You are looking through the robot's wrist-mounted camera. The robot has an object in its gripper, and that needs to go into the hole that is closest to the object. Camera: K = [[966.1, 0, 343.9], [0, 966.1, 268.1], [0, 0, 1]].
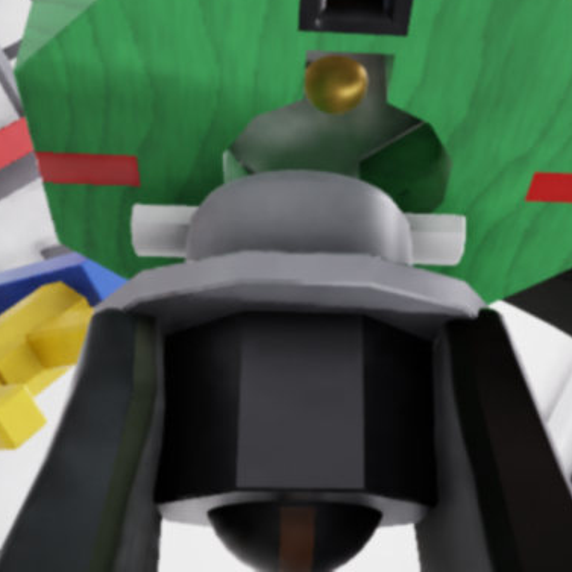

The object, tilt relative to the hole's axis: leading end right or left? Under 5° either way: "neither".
neither

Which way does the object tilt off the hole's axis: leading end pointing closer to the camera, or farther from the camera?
Closer
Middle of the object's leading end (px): (299, 214)
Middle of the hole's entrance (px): (338, 177)
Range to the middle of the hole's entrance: 10.9 cm
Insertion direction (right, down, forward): [-0.02, -0.81, 0.59]
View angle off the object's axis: 64°
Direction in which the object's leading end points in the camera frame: [0.00, -0.92, 0.38]
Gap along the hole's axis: 5.3 mm
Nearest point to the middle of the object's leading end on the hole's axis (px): (338, 214)
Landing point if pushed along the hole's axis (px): (300, 178)
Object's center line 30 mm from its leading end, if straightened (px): (296, 471)
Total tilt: 13°
